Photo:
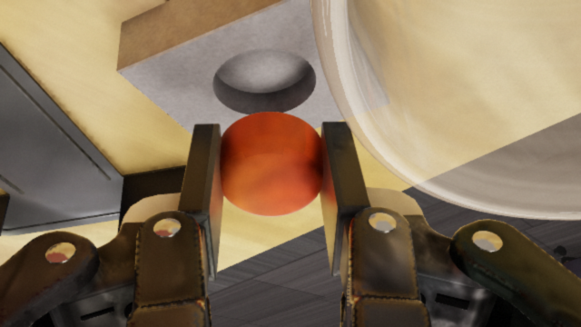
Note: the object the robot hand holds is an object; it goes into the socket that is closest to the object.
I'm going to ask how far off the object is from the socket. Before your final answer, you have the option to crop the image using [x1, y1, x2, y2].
[180, 0, 440, 260]
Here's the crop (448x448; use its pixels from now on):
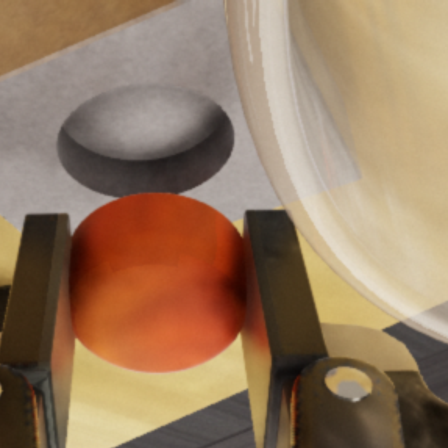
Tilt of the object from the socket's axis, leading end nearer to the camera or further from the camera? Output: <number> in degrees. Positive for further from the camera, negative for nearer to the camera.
14.1
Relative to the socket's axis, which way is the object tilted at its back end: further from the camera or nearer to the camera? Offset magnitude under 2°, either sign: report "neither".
Nearer
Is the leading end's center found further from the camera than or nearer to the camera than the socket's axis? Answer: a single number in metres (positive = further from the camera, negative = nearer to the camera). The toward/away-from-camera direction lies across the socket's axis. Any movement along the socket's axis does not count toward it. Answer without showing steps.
0.0020
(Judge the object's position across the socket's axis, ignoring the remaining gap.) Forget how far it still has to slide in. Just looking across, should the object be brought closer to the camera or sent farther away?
closer
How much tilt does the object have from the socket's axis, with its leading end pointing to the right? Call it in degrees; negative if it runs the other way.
4.2
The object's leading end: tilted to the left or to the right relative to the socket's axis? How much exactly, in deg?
Right, 4.2°
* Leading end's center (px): [157, 259]
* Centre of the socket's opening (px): [146, 146]
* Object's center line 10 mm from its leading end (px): [156, 304]
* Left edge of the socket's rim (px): [57, 153]
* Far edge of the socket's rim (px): [151, 199]
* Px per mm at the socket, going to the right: 5.7
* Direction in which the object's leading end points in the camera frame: [-0.01, -0.71, 0.70]
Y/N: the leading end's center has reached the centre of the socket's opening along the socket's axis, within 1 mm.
No
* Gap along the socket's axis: 0.0223 m
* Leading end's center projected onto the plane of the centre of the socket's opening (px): [148, 153]
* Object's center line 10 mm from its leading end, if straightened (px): [161, 313]
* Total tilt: 14.7°
